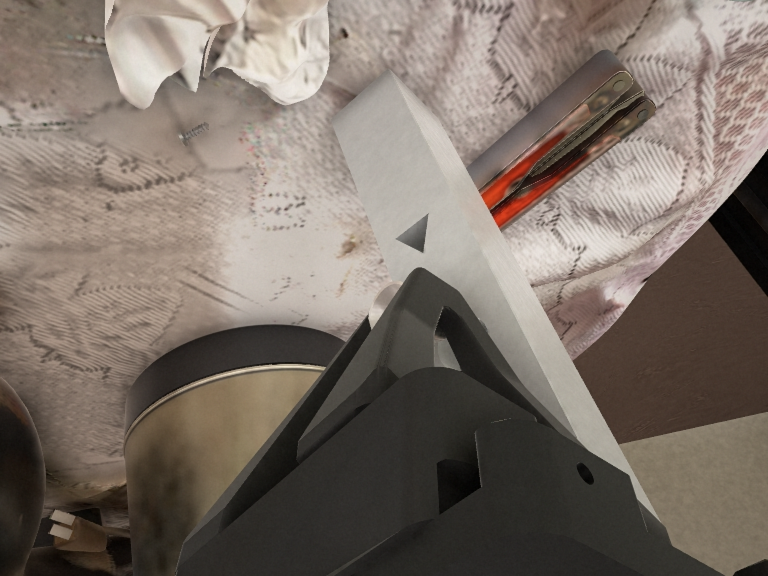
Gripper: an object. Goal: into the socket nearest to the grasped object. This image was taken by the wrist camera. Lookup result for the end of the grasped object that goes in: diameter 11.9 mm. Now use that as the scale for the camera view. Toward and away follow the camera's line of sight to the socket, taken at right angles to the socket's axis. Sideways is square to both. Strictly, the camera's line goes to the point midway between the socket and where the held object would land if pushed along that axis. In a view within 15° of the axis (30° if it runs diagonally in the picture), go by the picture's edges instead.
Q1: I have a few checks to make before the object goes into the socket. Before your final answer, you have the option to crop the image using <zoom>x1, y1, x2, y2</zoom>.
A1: <zoom>410, 290, 530, 410</zoom>
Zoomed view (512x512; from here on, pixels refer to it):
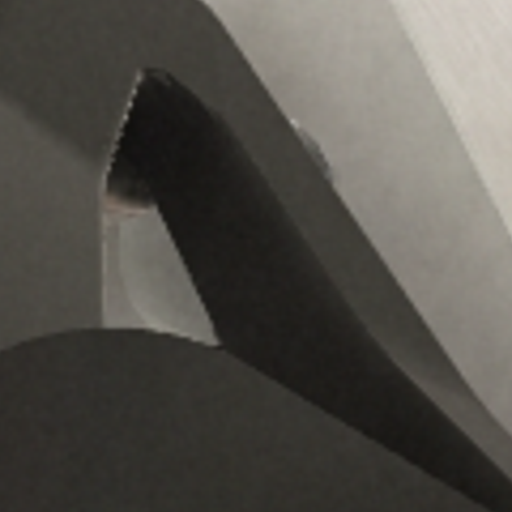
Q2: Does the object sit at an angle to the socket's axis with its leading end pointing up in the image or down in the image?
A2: Up
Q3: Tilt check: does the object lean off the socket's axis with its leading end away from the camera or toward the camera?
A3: Toward
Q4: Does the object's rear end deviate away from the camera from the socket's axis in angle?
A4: Yes
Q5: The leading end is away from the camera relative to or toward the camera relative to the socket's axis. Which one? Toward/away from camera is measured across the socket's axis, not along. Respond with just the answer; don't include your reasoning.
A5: Toward
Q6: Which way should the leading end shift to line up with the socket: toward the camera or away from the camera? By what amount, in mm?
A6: Away, 2 mm
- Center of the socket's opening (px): (224, 225)
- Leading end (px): (137, 177)
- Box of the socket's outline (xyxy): [117, 107, 335, 346]
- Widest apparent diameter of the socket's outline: 251 px
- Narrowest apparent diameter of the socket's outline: 202 px
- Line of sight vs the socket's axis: 37°
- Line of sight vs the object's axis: 47°
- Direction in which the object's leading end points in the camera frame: [0.73, 0.30, 0.61]
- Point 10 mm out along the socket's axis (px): (140, 174)
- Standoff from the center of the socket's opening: 12 mm
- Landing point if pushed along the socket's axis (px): (238, 239)
